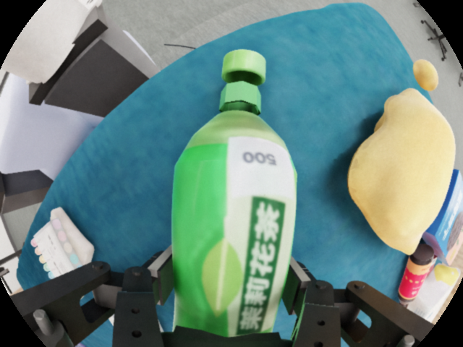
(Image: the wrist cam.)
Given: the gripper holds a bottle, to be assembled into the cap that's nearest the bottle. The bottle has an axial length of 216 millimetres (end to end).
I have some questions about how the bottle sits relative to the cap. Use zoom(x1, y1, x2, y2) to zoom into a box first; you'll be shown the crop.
zoom(120, 30, 340, 250)
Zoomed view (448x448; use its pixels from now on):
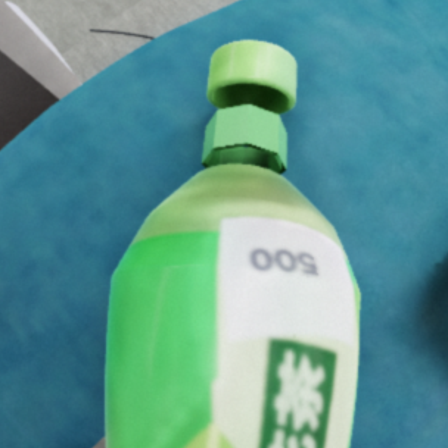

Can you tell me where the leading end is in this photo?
(246, 128)

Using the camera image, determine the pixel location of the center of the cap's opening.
(251, 100)

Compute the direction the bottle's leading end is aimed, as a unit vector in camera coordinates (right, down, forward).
[0.08, -0.98, 0.16]

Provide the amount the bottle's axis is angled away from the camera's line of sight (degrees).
54°

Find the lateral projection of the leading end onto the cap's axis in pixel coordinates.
(248, 134)

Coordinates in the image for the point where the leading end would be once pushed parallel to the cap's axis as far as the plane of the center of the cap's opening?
(249, 93)

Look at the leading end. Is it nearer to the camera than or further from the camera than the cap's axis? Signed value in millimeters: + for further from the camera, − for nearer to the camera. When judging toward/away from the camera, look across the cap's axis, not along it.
-5.7

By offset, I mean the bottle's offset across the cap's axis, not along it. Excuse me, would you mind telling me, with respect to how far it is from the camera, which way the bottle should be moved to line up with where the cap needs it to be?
Farther from the camera

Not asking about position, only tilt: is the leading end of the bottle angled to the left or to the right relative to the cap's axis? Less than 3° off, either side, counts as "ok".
ok

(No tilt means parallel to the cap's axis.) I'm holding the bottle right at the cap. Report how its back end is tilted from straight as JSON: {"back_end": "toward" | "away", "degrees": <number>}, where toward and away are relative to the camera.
{"back_end": "toward", "degrees": 15}

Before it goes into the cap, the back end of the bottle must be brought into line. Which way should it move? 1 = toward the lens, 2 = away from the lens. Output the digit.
2

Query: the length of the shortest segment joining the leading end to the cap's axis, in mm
5.7 mm
